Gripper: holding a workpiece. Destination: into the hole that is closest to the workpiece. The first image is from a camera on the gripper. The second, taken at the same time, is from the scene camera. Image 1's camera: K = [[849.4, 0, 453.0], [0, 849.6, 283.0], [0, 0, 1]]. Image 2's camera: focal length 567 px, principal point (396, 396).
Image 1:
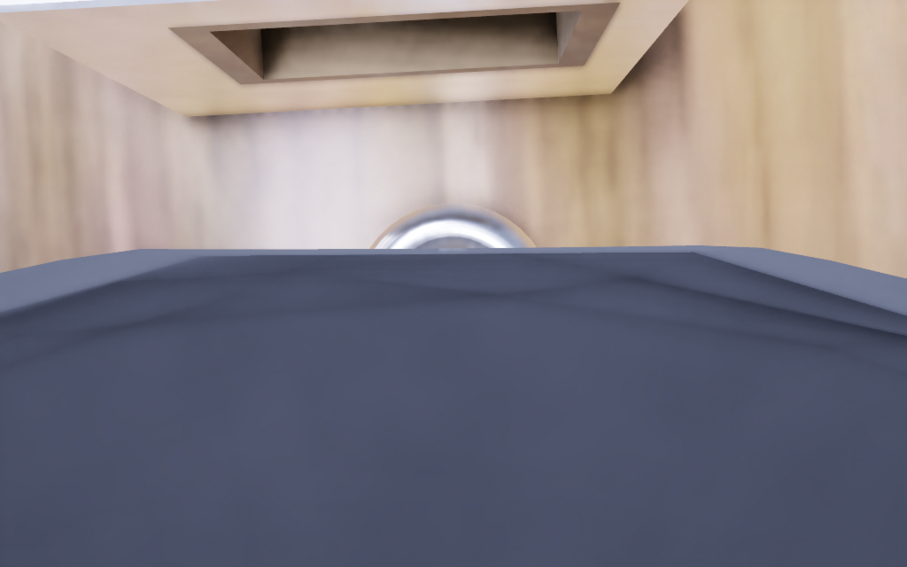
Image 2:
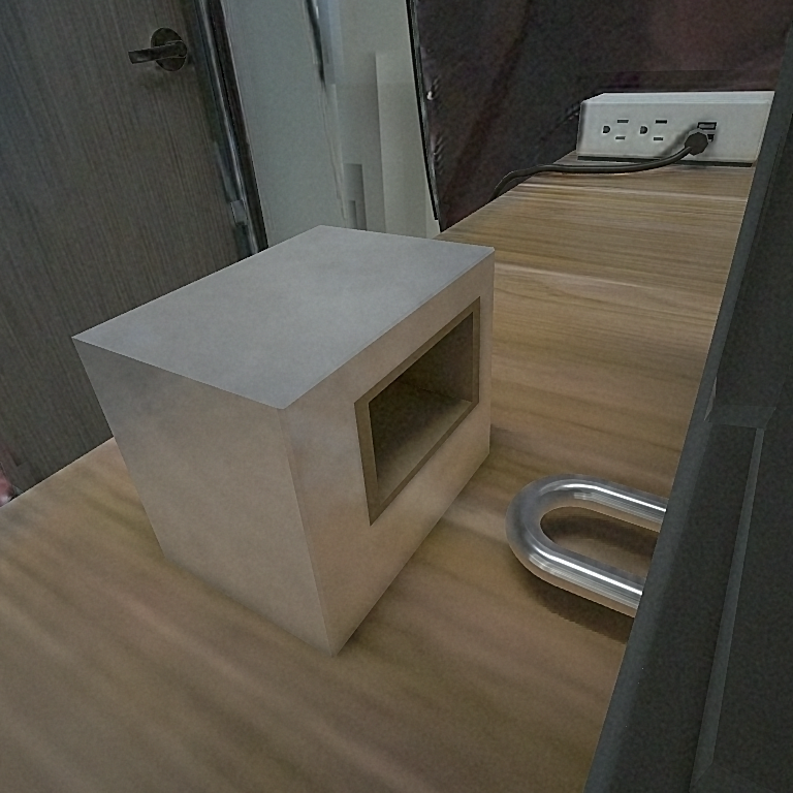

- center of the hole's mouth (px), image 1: (403, 49)
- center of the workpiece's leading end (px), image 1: (447, 203)
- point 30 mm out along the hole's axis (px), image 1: (415, 273)
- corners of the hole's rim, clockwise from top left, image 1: (209, 31), (582, 10), (558, 63), (263, 79)
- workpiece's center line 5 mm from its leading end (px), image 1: (449, 233)
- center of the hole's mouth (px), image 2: (429, 402)
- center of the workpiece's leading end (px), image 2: (510, 504)
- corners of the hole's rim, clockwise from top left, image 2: (368, 402), (472, 311), (472, 402), (380, 505)
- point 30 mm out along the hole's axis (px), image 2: (558, 440)
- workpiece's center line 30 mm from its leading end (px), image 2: (641, 549)
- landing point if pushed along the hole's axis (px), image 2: (441, 479)
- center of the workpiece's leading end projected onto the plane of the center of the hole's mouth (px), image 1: (441, 88)
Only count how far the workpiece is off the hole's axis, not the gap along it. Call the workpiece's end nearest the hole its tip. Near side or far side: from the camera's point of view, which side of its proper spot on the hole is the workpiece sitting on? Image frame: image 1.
Far side
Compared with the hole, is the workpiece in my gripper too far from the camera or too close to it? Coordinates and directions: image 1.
It's too far from the camera.
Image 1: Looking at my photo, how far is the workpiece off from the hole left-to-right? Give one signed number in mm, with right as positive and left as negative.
+5.3 mm
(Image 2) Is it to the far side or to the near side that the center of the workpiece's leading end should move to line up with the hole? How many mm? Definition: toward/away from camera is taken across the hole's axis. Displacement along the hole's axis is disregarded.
near side, 20.8 mm
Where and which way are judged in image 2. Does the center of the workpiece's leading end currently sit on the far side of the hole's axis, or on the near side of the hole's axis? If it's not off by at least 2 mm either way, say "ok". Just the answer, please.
far side
